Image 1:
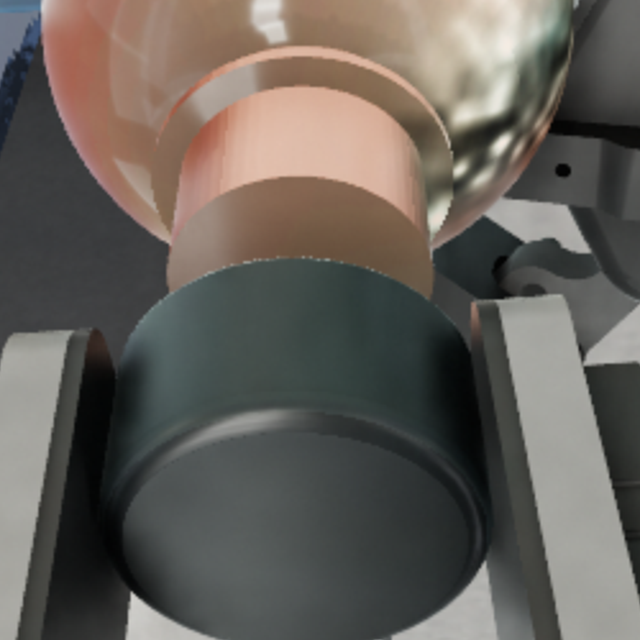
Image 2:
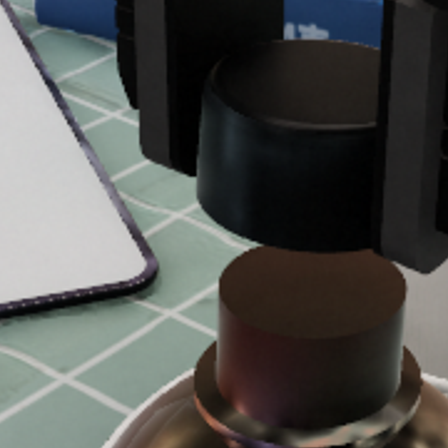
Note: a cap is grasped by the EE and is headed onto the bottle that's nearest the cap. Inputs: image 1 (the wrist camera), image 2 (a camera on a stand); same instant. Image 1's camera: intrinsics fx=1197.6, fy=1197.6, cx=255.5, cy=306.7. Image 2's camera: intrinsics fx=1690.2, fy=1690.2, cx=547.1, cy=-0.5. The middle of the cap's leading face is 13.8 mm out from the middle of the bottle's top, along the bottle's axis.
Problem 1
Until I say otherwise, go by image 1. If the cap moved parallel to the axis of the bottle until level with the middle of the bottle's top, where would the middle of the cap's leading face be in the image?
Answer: [298, 285]

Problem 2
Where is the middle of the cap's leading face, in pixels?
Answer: [296, 394]

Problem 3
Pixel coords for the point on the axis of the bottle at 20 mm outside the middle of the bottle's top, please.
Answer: [296, 447]

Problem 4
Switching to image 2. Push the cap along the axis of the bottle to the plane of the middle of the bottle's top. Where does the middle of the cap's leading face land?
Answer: [310, 286]

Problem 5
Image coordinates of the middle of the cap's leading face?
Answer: [315, 195]

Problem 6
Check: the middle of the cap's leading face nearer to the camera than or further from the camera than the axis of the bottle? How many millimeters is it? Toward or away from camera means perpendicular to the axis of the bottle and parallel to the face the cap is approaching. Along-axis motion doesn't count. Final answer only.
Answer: 0.2 mm nearer

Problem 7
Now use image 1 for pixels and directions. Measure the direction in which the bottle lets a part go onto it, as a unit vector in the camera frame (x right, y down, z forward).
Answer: [0.04, -0.69, 0.72]

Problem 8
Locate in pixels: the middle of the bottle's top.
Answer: [299, 282]

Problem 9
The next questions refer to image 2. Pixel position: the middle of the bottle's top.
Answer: [313, 285]

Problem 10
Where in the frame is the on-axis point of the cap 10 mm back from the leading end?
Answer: [321, 126]

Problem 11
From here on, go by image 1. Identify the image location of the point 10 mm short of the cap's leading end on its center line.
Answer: [295, 483]

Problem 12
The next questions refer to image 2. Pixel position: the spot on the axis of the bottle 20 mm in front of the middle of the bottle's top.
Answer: [319, 152]

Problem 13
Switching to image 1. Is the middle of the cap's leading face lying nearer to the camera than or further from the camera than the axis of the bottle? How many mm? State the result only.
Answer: 0.4 mm further
